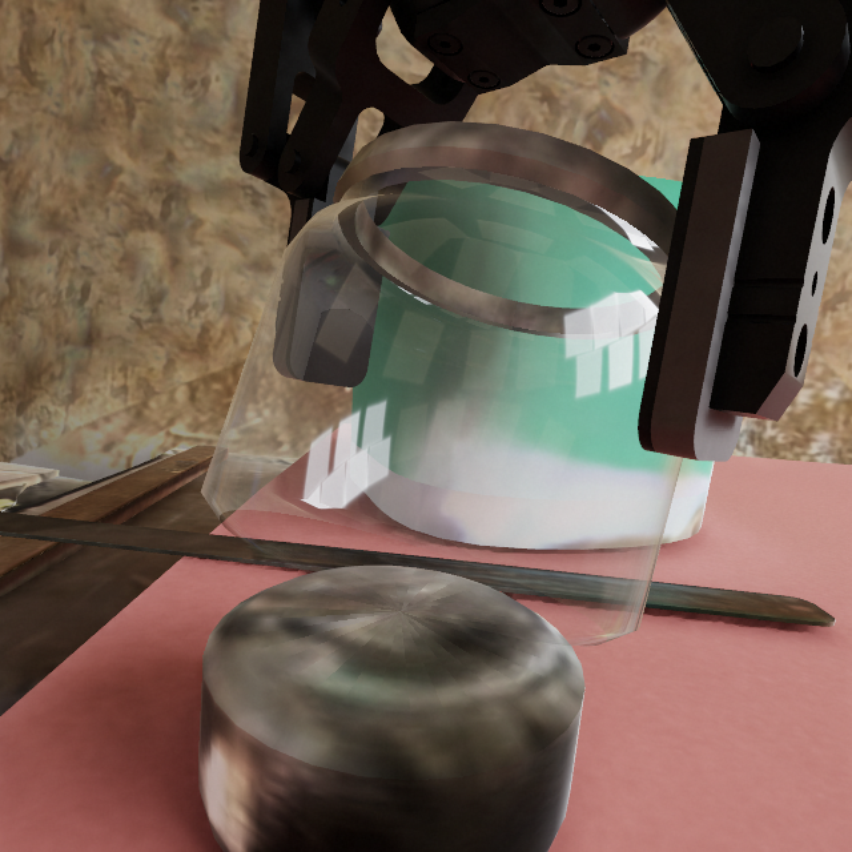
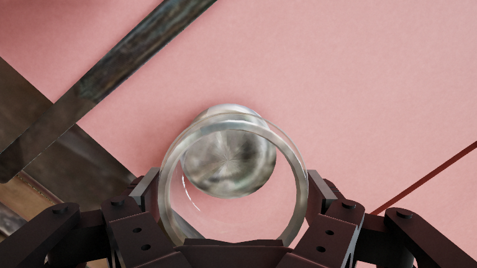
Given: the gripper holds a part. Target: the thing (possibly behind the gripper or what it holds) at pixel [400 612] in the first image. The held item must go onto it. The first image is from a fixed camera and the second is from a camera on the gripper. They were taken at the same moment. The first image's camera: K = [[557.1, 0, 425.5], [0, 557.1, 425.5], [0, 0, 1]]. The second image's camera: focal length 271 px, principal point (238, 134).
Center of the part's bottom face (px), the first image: (412, 566)
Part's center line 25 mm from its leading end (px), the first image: (453, 433)
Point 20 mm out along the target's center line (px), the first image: (410, 511)
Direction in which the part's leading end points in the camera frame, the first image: [-0.29, 0.95, -0.10]
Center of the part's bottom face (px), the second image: (234, 172)
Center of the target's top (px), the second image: (227, 160)
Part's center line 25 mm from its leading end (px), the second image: (234, 180)
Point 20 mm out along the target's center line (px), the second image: (226, 173)
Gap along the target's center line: 11.9 mm
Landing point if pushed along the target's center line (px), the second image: (234, 165)
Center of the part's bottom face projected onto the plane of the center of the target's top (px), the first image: (406, 629)

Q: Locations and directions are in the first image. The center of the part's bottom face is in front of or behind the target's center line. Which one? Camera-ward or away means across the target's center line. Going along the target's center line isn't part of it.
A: In front

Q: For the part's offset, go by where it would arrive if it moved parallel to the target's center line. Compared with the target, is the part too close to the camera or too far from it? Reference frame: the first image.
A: Too close

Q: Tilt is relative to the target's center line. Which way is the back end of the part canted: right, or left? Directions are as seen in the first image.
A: It's canted right.

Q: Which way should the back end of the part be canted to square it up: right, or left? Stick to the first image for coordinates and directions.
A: It should be canted left.

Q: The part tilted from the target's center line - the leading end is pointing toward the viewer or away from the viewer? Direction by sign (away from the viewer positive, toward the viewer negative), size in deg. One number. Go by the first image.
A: -13.4

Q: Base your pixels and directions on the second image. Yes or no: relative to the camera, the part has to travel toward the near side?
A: Yes

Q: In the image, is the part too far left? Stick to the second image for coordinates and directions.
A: No
